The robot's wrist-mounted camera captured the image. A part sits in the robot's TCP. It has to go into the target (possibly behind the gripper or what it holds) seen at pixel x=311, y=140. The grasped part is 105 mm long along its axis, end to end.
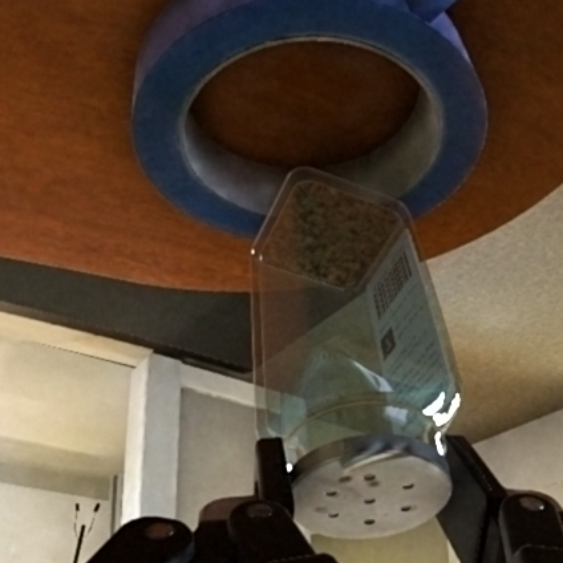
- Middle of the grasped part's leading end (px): (327, 228)
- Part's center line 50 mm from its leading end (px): (343, 331)
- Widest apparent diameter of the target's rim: 254 px
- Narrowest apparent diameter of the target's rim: 178 px
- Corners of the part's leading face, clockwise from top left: (294, 159), (410, 203), (354, 288), (246, 255)
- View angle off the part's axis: 36°
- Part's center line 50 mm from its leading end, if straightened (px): (338, 357)
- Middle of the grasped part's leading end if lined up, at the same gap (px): (313, 159)
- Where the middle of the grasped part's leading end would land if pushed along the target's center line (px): (325, 209)
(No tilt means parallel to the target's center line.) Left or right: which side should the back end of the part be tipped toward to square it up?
Left
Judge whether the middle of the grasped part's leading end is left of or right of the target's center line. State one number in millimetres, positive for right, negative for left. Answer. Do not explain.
+2
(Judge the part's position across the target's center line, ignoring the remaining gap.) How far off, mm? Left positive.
-2 mm
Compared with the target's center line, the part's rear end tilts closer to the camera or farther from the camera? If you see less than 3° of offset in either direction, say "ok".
Closer
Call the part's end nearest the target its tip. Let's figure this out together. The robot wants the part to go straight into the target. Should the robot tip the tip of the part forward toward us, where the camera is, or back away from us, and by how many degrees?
Forward toward us, 14 degrees.
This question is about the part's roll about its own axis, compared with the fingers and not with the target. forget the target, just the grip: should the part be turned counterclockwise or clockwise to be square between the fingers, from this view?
counterclockwise
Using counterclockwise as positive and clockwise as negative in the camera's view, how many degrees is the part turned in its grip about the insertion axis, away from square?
-21°
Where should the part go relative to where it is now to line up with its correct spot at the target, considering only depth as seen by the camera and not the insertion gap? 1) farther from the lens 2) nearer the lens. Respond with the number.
2
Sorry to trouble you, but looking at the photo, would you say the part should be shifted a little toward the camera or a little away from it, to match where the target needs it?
toward
